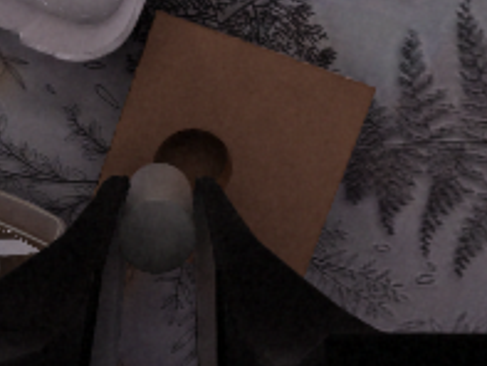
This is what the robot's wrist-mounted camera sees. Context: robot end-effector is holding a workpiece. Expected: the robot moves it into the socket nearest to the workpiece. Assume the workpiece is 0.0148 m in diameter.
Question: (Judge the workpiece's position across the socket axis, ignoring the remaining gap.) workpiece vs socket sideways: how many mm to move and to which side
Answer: 8.5 mm, right
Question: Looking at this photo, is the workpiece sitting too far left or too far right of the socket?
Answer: It's sitting too far left.
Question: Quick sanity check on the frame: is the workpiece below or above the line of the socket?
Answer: Below
